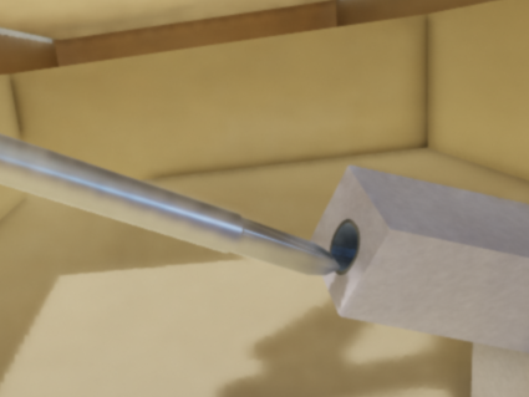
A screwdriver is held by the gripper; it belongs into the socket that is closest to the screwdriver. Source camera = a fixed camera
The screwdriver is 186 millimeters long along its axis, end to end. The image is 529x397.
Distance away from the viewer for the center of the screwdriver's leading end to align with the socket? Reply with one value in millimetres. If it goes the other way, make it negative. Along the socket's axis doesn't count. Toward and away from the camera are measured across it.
1.7
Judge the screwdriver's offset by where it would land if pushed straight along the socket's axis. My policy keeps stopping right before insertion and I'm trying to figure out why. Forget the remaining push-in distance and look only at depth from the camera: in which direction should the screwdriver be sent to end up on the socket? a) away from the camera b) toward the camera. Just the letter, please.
a
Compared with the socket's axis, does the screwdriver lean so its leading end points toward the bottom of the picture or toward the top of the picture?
down
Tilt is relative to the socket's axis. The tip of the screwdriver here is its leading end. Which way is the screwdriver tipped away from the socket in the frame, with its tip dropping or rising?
dropping
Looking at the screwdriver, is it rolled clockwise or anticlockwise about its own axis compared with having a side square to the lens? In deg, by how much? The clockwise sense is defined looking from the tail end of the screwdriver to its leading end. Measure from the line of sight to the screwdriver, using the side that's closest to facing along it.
28° clockwise
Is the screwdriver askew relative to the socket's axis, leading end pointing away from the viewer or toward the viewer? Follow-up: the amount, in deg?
12° away
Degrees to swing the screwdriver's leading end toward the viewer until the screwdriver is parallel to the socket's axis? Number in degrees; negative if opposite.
12
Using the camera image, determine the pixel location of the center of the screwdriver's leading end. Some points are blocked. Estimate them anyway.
(337, 267)
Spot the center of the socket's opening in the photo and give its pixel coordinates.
(344, 246)
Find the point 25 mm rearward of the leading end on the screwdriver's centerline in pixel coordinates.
(213, 227)
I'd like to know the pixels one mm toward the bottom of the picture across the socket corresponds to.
5.6
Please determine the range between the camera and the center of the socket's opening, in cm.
10.3 cm
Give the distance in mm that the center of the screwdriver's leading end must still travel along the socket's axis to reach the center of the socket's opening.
1.3 mm
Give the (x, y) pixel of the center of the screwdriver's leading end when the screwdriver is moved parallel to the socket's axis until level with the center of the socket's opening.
(344, 268)
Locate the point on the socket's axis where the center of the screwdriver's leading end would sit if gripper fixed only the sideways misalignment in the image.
(337, 245)
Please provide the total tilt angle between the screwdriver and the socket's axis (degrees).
14
